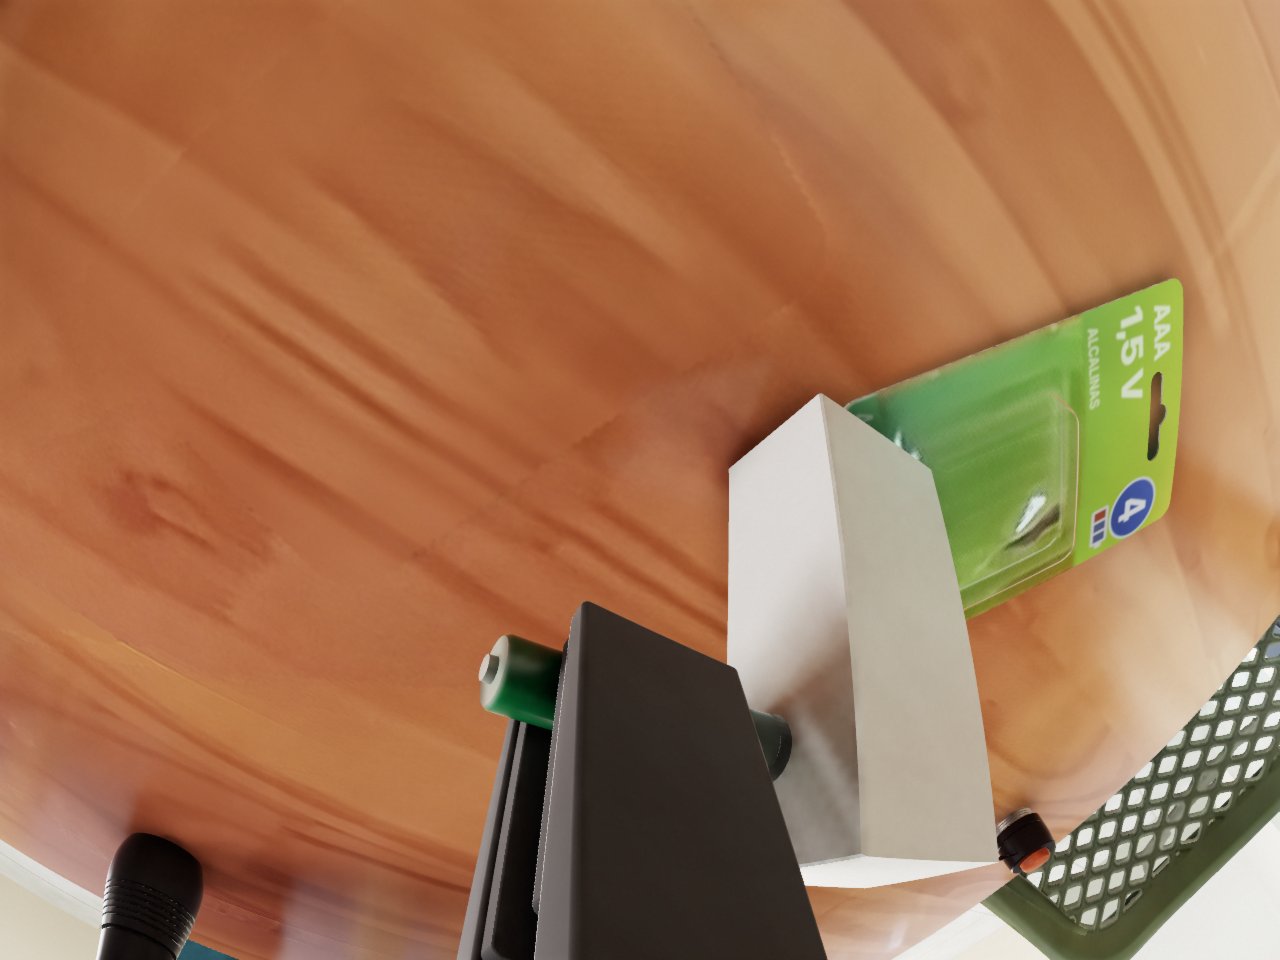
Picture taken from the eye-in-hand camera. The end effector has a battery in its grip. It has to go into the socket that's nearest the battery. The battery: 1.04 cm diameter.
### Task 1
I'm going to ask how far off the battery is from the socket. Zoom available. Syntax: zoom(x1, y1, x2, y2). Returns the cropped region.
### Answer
zoom(690, 660, 820, 790)
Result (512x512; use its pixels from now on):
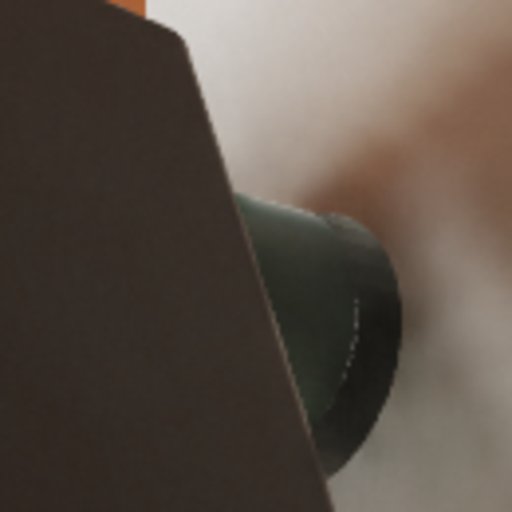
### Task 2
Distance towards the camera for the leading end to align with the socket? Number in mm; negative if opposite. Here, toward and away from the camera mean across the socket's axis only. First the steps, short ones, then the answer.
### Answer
Leading end at [276, 339], socket at [297, 355]
Gap along the axis ≈ 0.6 mm
Pushed straight in, it lands at [286, 342]
Its miss has a component of 13.4 px away from the camera
Scale that way ≈ 16.41 px/mm
Offset = 13.4 / 16.41 = 0.8 mm
=> 0.8
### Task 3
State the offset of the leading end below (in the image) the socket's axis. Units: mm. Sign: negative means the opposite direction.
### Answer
-0.4
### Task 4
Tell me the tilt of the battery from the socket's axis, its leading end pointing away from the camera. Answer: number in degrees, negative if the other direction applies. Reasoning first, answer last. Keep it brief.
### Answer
If it were straight, the battery would be seen about 50° from end-on
It's seen about 52° from end-on
Its rear end leans 52 - 50 = 2° away from the camera, so its leading end points towards the camera
=> -2
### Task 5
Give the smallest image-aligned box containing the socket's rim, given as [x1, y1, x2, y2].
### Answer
[200, 214, 401, 498]
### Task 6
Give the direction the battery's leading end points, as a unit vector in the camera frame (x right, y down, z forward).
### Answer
[0.85, 0.39, 0.35]
